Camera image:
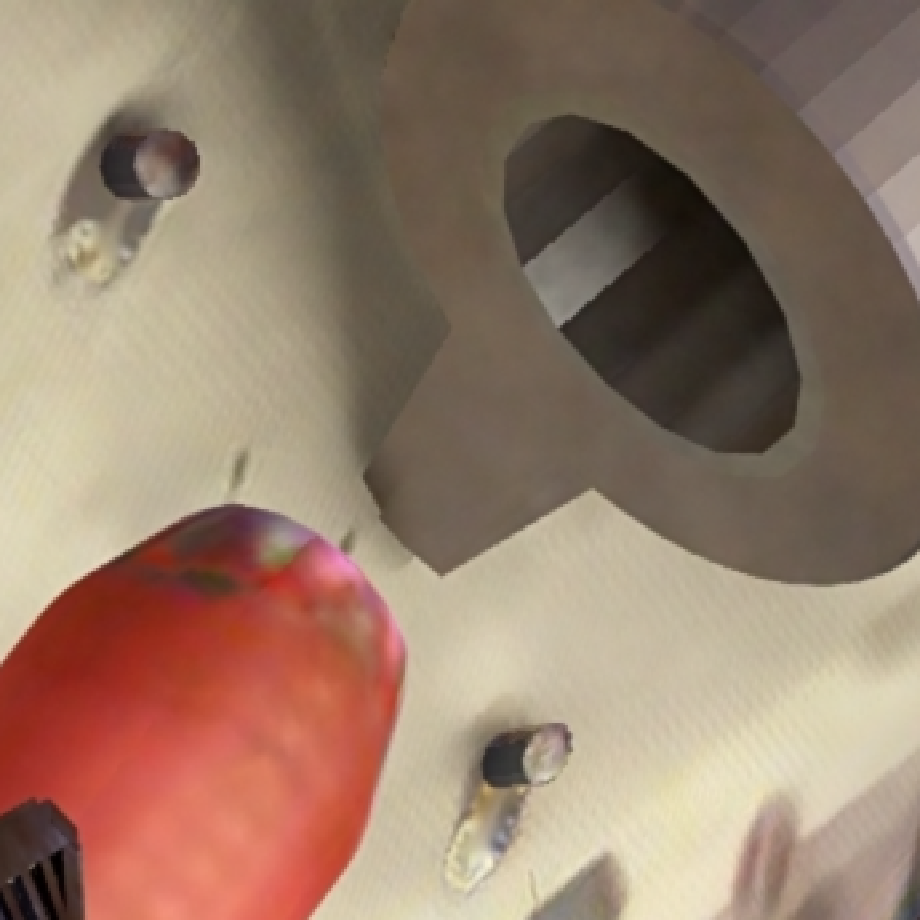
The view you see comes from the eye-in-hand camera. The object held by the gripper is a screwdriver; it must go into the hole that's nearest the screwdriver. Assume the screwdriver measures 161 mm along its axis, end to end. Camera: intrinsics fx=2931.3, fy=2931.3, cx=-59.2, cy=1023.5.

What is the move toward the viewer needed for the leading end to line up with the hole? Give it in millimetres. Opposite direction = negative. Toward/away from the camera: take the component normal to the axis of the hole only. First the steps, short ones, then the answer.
Leading end at (318, 572), hole at (647, 291)
Gap along the axis ≈ 30.6 mm
Pushed straight in, it lands at (669, 268)
Its miss has a component of 32.2 px toward the viewer
Scale that way ≈ 8.93 px/mm
Offset = 32.2 / 8.93 = 3.6 mm
Final answer: -3.6
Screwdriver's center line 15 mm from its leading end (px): (170, 766)
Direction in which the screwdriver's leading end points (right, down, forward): [0.60, -0.78, 0.17]
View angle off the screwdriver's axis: 69 deg
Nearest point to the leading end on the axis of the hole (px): (301, 590)
